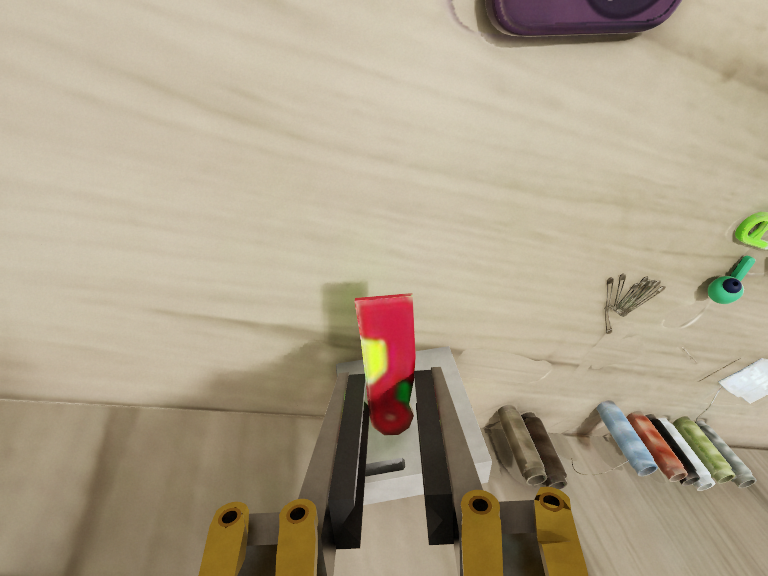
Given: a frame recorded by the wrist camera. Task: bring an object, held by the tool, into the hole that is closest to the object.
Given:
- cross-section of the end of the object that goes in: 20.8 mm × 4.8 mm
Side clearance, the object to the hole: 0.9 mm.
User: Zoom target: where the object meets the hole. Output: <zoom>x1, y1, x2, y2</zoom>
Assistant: <zoom>240, 260, 510, 530</zoom>
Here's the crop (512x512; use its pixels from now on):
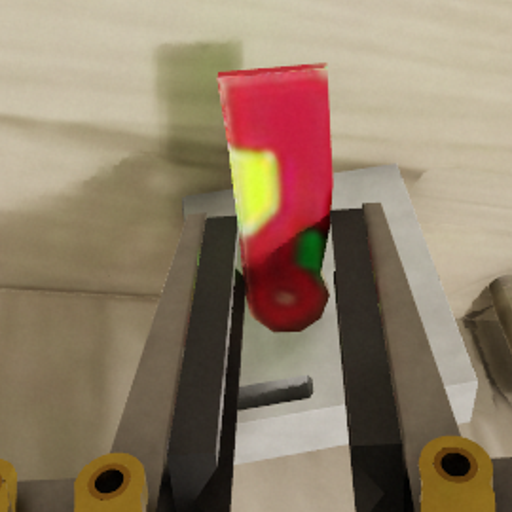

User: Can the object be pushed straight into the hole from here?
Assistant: Not yet. Swing the object's tail end 15° towards the camera, pivoting on its leading end. Move the object 6.4 mm left and 3.0 mm towards the camera. Then slide it straight in.

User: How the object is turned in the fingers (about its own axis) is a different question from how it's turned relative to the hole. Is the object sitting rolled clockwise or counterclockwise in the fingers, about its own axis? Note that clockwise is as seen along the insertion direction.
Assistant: counterclockwise

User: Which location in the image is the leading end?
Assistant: [290, 328]

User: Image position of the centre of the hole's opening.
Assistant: [271, 392]

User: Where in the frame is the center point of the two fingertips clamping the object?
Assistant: [287, 252]

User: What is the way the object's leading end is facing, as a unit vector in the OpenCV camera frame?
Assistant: [0.07, 0.91, 0.41]

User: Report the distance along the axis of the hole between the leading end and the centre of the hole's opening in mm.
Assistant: 24.2 mm

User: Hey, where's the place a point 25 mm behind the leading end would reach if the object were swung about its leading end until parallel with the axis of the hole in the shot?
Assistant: [285, 267]

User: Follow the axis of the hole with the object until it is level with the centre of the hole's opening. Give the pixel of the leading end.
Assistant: [294, 379]
